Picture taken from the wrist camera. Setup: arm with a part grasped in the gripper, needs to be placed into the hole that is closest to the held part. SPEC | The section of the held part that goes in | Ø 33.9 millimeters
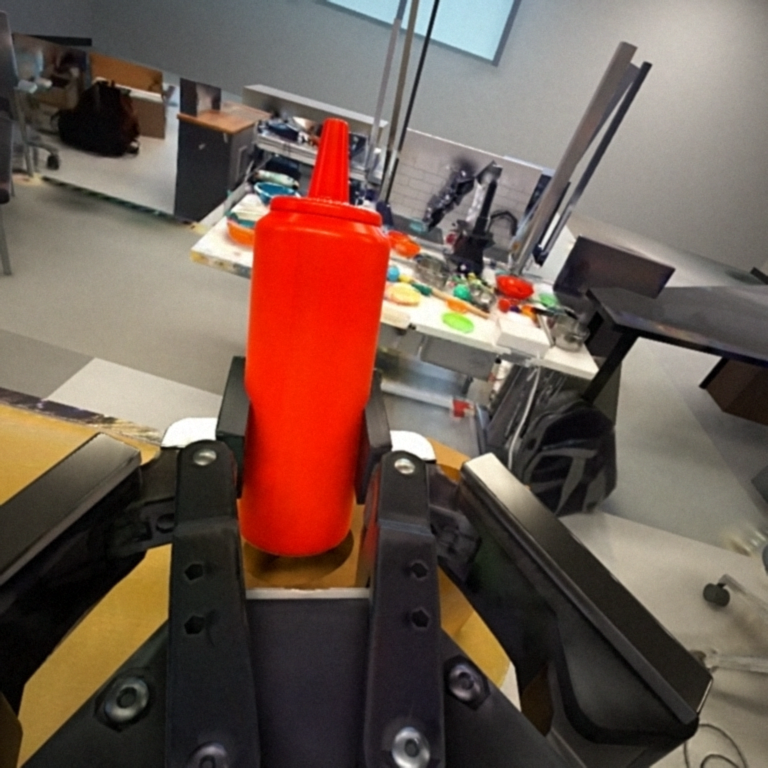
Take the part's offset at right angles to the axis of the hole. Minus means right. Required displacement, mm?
-1 mm
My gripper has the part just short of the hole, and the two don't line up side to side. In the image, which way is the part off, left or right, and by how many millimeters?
Left, 1 mm
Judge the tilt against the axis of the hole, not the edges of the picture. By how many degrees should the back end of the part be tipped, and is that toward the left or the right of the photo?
11°, toward the left.
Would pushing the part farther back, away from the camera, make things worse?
No
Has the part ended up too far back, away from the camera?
No
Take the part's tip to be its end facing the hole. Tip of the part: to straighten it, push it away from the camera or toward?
Away
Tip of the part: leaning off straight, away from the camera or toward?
Toward
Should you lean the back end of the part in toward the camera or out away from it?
toward
